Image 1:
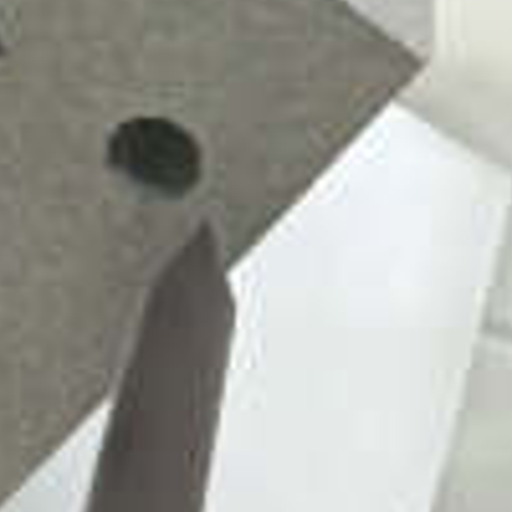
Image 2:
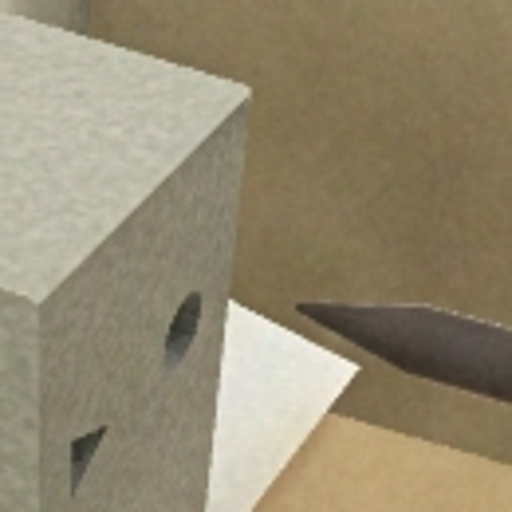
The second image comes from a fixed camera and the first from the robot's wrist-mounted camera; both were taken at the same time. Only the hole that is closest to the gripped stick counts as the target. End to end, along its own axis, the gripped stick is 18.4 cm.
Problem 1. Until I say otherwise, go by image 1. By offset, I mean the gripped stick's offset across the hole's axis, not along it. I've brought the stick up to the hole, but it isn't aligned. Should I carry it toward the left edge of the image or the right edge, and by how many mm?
The left edge, 6.8 mm
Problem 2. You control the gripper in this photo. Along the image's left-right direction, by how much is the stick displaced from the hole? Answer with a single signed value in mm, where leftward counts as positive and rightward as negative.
-6.8 mm
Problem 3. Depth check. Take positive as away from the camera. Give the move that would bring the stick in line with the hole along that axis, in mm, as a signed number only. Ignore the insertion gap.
+2.4
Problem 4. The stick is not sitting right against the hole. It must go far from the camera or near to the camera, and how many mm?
Far from the camera, by 2.4 mm.
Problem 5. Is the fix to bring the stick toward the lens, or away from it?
Away from the lens, 2.4 mm.
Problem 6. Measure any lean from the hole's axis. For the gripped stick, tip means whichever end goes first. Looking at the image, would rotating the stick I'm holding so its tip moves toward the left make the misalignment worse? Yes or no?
Yes
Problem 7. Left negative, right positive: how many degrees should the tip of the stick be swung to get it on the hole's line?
2°
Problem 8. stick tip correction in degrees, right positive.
2
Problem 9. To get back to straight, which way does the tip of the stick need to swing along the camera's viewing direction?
Toward the camera
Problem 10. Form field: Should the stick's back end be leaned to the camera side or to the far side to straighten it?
The back end should be leaned 3° to the far side.
